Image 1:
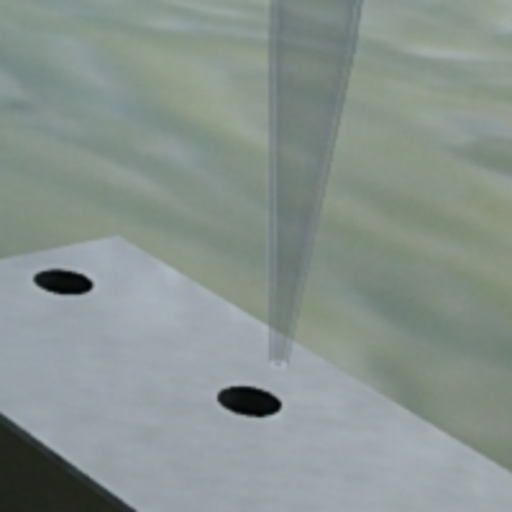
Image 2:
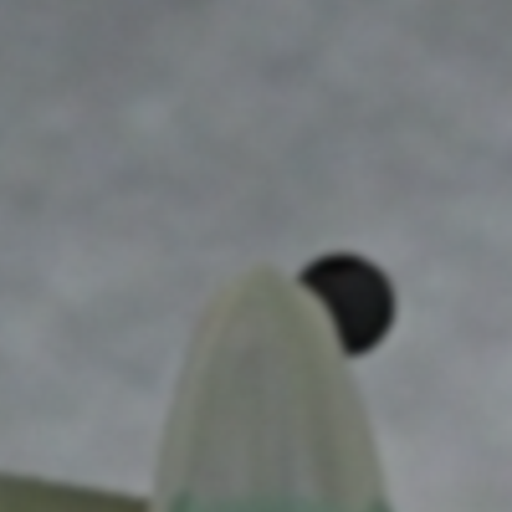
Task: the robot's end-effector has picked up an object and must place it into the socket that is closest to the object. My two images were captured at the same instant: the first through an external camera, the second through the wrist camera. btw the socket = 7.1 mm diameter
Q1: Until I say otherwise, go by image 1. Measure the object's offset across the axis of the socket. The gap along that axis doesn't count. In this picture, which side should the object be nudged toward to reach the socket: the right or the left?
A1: It should be nudged toward the left.
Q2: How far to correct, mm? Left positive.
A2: 2.4 mm
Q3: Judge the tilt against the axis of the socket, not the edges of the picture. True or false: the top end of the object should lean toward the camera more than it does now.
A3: False
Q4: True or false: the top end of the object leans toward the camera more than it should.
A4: True
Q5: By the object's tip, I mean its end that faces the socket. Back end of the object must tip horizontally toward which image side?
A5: Right
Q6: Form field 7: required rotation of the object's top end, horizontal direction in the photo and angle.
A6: Right, 3°
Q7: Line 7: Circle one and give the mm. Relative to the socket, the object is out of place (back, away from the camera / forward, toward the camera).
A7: Forward, toward the camera, 6.2 mm
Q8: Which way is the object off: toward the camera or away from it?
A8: Toward the camera, 6.2 mm.
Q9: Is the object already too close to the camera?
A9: Yes
